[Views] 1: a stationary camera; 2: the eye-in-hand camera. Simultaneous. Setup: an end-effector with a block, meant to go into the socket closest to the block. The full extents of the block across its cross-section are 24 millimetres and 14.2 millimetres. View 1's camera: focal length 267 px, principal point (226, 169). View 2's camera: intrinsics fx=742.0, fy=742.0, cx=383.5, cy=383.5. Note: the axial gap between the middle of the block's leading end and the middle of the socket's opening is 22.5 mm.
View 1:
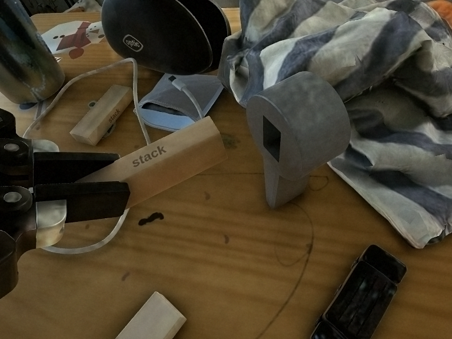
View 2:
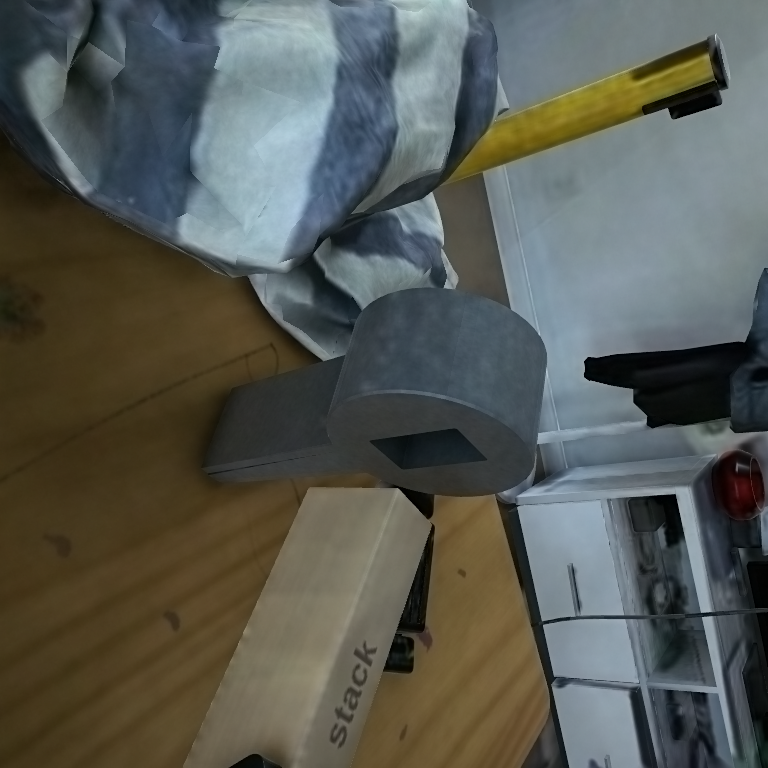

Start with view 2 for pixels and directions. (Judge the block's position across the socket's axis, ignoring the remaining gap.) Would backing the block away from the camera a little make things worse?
No
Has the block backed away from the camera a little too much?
No
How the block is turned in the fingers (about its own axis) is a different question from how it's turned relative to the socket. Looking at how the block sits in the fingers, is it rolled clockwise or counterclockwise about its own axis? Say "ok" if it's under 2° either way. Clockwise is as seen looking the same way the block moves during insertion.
ok
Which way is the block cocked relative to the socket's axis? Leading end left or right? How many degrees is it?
7.1° right
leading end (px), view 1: (219, 137)
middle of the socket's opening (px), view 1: (271, 139)
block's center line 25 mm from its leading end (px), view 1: (177, 158)
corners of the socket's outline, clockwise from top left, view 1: (262, 114), (281, 132), (278, 162), (263, 145)
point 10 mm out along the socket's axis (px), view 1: (255, 148)
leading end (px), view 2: (369, 504)
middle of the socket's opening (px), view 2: (427, 450)
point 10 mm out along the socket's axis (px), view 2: (419, 487)
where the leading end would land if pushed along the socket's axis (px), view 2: (392, 413)
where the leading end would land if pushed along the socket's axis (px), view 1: (253, 119)
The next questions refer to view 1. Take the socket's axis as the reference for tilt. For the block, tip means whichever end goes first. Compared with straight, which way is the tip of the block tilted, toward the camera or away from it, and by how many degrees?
Toward the camera, 7.0°
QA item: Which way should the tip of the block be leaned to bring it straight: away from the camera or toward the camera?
The tip should be leaned 7.0° away from the camera.
